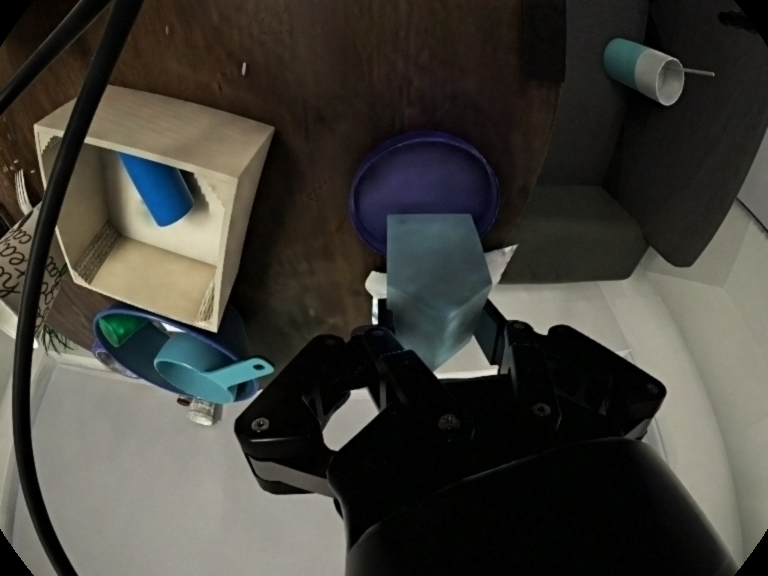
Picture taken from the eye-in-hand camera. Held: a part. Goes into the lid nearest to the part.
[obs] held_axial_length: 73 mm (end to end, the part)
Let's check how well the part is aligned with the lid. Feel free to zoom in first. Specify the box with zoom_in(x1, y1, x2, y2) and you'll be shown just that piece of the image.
zoom_in(220, 50, 590, 420)
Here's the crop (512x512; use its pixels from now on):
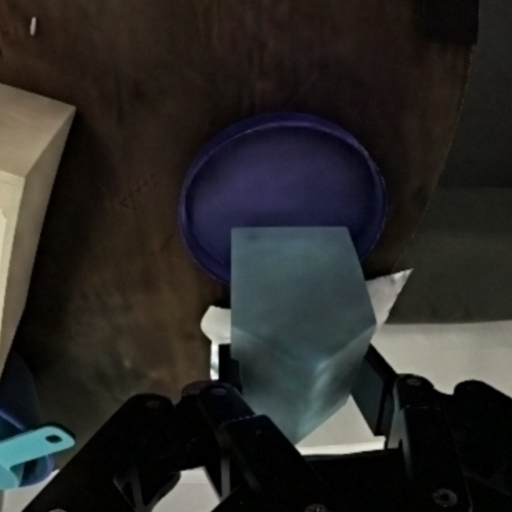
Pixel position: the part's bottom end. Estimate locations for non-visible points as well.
(285, 270)
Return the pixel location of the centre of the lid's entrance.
(285, 221)
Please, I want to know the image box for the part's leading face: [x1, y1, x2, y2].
[230, 225, 347, 310]
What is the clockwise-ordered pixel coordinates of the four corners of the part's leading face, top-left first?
(230, 225), (347, 225), (328, 308), (230, 310)
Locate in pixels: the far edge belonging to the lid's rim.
(299, 291)
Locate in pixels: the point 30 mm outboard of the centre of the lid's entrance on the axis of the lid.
(295, 265)
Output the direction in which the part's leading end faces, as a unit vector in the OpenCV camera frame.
[-0.03, -0.76, 0.65]
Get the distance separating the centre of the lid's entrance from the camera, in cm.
19.4 cm
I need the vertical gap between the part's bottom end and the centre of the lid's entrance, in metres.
0.013 m
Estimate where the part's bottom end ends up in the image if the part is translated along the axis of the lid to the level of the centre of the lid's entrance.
(281, 252)
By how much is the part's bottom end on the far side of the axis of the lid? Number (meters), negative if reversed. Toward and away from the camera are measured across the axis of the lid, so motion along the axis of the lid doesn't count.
+0.018
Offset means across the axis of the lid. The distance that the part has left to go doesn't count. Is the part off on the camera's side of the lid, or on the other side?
the other side
